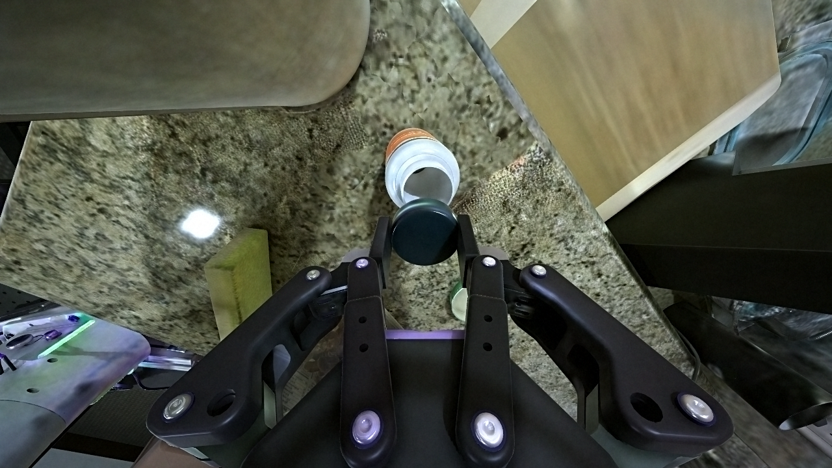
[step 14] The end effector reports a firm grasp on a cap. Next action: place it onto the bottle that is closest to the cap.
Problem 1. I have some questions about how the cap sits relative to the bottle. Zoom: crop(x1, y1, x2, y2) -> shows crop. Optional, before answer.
crop(330, 130, 500, 300)
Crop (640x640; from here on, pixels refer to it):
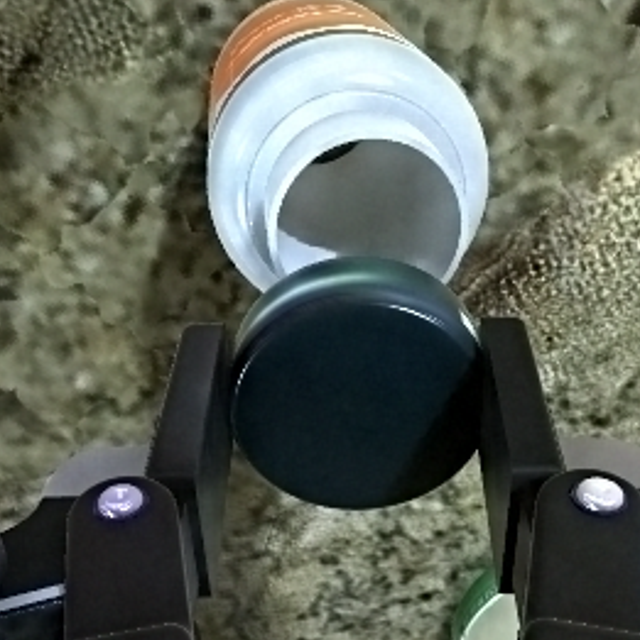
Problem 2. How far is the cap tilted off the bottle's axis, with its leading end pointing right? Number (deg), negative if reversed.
+7
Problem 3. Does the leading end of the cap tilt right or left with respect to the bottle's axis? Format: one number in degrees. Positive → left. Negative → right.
-7
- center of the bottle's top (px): (369, 232)
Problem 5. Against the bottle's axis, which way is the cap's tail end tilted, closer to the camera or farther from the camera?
farther
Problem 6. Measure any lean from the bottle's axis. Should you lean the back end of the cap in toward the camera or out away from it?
toward
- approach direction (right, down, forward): [-0.10, -0.48, 0.87]
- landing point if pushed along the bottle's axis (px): (352, 352)
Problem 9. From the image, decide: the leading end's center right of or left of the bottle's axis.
left
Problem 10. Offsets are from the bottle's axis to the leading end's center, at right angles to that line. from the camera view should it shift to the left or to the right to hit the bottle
to the right
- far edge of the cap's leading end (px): (391, 458)
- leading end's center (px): (356, 366)
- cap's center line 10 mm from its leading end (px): (359, 402)
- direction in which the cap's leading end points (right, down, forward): [-0.01, -0.56, 0.83]
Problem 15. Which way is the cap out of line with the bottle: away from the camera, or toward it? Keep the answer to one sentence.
It is out of line away from the camera.
